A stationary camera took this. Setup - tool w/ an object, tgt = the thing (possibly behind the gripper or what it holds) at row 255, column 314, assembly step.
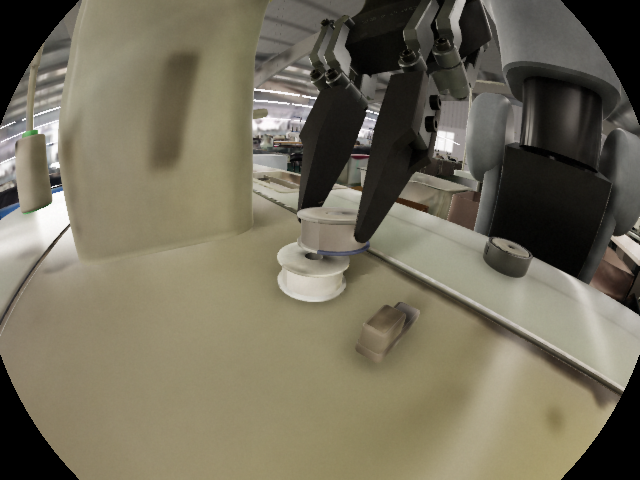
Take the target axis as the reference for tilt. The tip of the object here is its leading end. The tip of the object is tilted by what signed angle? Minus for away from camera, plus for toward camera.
+6°
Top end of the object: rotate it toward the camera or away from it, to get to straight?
Toward
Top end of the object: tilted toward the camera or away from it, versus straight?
Away
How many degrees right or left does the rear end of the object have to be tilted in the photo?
3° right.
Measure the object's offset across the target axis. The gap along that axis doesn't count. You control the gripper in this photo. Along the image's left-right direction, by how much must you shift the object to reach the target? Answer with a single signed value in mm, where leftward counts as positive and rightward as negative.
+6.4 mm
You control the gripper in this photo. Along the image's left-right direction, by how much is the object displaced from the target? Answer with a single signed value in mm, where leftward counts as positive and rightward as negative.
-6.4 mm
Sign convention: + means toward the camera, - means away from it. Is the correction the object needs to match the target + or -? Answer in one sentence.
The correction is +.
